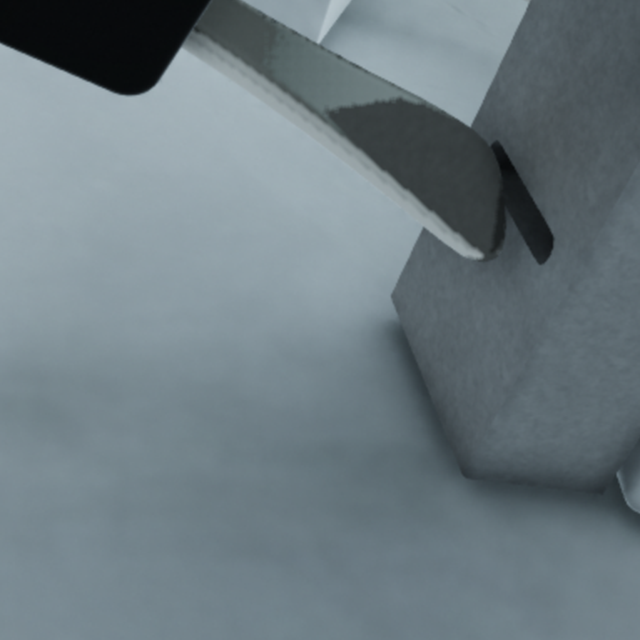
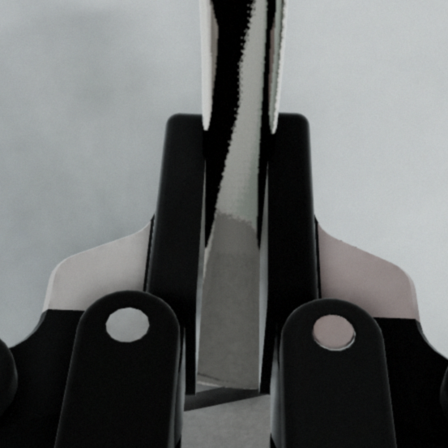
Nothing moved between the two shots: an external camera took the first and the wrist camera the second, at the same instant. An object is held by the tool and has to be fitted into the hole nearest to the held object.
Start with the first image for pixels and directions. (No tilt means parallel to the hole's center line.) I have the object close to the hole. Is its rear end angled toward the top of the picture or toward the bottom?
Top
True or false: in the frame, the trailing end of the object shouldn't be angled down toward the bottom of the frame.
False
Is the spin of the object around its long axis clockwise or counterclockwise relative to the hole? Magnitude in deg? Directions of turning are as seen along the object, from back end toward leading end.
17 degrees clockwise
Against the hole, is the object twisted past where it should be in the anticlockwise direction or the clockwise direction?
clockwise
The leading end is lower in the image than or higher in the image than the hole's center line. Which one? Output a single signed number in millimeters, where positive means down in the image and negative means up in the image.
1.9
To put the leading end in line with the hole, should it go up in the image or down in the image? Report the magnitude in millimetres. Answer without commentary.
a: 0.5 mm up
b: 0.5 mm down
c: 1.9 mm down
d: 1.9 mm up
d
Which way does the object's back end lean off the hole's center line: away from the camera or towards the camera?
towards
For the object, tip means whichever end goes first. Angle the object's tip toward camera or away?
toward
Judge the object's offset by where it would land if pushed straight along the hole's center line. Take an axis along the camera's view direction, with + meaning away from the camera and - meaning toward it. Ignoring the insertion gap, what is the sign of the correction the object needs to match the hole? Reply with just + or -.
+
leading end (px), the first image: [500, 212]
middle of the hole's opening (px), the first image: [517, 200]
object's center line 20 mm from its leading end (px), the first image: [379, 137]
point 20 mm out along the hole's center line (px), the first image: [373, 175]
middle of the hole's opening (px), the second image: [230, 393]
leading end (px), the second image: [218, 383]
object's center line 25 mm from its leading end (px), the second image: [220, 320]
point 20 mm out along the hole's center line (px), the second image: [218, 319]
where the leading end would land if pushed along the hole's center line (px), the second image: [219, 392]
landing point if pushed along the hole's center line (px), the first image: [519, 215]
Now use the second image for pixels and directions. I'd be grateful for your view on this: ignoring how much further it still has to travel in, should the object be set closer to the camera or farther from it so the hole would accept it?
closer
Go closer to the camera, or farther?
Closer.
